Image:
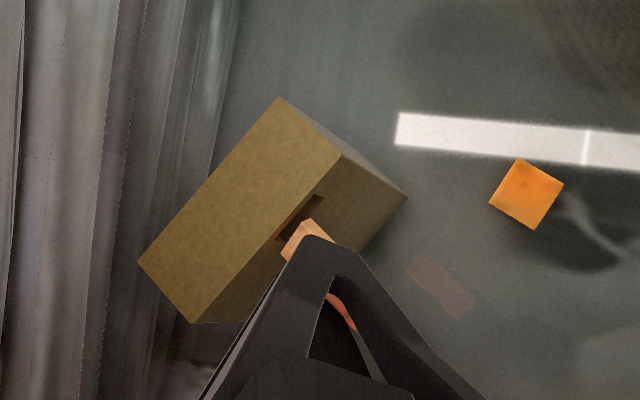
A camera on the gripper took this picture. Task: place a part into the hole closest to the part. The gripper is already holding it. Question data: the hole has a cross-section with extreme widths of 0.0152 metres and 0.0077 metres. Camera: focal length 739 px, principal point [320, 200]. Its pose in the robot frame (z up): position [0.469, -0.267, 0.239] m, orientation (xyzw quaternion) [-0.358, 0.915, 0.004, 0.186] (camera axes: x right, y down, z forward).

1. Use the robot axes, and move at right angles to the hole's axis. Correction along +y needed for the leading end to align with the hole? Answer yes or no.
No
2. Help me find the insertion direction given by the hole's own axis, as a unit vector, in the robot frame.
[1.00, 0.00, 0.00]
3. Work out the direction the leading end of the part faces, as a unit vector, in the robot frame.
[1.00, -0.01, 0.06]
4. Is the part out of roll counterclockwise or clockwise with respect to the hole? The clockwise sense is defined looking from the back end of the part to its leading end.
Counterclockwise
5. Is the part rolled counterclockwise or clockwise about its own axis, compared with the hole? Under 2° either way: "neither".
Counterclockwise
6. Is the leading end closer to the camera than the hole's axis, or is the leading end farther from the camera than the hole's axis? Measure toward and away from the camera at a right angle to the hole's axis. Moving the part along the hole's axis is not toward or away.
Closer
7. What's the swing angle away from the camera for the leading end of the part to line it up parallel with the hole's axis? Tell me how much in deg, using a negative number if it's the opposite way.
3.5
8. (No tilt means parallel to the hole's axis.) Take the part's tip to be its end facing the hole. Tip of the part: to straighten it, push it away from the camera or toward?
Away
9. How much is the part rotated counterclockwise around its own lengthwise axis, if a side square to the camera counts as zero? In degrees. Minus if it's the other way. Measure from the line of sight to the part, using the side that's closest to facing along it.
35.7
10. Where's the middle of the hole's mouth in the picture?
[299, 218]
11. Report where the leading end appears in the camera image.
[295, 235]
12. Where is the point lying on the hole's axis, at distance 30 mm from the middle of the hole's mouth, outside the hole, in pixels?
[384, 303]
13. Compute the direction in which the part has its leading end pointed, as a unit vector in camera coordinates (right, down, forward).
[-0.69, -0.67, 0.28]
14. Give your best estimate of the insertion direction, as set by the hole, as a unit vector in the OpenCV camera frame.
[-0.68, -0.66, 0.34]
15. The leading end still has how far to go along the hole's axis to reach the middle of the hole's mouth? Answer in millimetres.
3.0 mm
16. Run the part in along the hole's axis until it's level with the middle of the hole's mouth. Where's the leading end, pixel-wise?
[287, 227]
